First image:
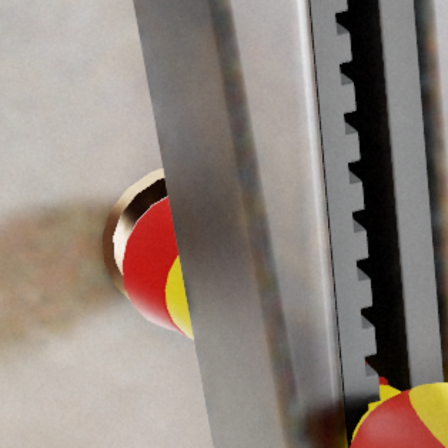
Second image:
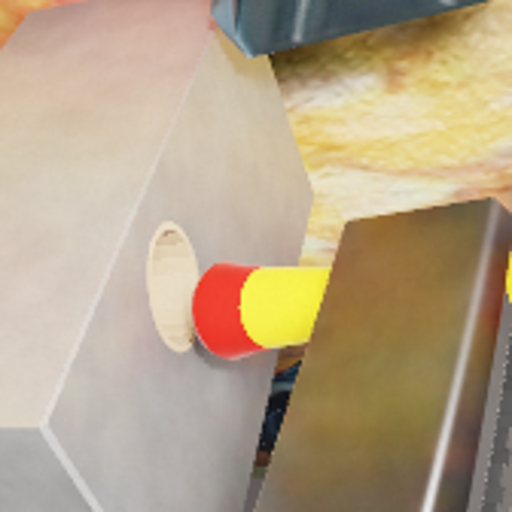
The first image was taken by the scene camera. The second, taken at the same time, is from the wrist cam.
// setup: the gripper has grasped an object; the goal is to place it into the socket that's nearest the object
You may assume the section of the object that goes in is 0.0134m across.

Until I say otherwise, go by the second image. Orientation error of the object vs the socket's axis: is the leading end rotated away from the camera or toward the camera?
Away

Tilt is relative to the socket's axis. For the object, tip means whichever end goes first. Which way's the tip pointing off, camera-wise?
Away from the camera.

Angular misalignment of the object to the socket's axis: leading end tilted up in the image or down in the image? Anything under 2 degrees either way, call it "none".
none

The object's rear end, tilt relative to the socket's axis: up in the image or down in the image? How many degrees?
1 degree down

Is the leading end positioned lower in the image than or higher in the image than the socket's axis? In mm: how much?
3.9 mm lower
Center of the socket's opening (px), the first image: [202, 243]
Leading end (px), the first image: [184, 252]
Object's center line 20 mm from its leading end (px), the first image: [269, 327]
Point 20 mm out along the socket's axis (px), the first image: [211, 371]
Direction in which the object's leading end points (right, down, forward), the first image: [-0.28, -0.30, 0.91]
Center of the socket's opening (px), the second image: [175, 286]
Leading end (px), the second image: [220, 311]
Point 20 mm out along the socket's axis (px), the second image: [313, 273]
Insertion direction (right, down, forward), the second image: [-0.96, 0.17, 0.21]
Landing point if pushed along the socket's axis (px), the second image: [177, 314]
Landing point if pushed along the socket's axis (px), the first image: [182, 213]

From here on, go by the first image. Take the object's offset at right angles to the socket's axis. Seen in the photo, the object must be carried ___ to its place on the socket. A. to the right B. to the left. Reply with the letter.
A
